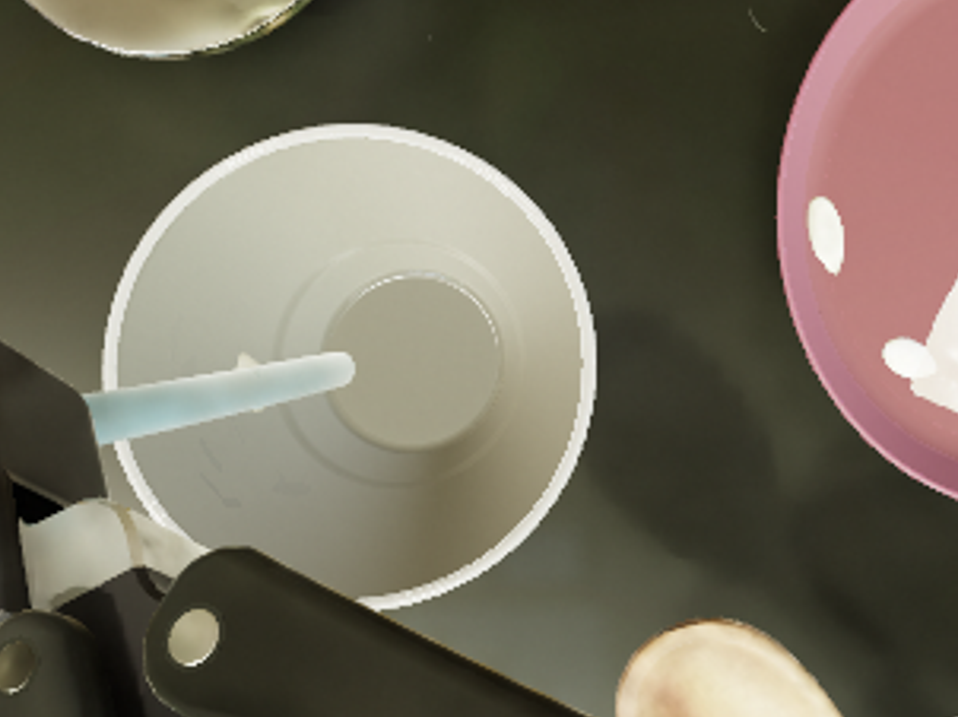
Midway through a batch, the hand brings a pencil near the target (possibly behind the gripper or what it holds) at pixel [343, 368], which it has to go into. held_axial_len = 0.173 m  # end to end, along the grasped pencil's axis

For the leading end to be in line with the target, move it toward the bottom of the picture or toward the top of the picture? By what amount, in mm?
0.0 mm

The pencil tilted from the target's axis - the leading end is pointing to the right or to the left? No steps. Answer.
right

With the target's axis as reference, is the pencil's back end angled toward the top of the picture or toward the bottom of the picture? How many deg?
down, 3°

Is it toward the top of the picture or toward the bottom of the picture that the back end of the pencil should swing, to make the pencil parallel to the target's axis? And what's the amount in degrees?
up, 3°
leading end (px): (339, 368)
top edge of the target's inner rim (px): (336, 133)
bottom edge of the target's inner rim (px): (346, 602)

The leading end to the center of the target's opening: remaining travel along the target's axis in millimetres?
Hard to tell when looking along the axis: about 0 to 22 mm. A look from the side would settle it.
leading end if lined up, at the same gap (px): (340, 369)
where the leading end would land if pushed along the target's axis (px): (343, 368)
